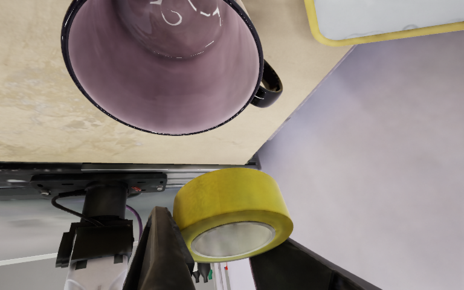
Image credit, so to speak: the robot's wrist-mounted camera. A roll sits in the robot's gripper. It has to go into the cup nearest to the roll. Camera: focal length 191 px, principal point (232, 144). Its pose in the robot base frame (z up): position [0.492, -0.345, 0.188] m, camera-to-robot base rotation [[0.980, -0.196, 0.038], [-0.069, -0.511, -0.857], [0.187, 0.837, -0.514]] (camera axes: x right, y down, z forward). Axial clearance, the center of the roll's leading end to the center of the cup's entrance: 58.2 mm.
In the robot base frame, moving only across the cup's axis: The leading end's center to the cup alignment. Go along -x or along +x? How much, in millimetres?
-x, 13.8 mm
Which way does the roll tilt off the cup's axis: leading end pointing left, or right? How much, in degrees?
Right, 2.8°
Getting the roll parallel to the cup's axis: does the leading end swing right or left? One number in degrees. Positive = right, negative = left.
-2.8
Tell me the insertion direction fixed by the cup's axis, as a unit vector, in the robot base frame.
[0.00, 0.00, -1.00]
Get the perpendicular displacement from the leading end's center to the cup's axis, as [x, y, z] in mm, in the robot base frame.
[-13.8, 21.9, 0.0]
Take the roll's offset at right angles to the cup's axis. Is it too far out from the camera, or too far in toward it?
Too far out from the camera, 19.9 mm.
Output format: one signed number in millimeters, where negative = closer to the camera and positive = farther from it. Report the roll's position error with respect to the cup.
19.9
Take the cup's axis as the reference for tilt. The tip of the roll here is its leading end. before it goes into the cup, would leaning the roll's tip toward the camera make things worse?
no
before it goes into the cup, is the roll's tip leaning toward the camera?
no
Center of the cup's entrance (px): (177, 82)
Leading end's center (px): (228, 201)
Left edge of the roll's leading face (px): (174, 208)
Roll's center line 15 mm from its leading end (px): (233, 235)
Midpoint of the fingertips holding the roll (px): (221, 211)
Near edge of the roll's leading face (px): (228, 167)
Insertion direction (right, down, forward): [-0.19, -0.84, 0.51]
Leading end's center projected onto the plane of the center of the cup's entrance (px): (211, 107)
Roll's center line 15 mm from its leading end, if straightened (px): (234, 237)
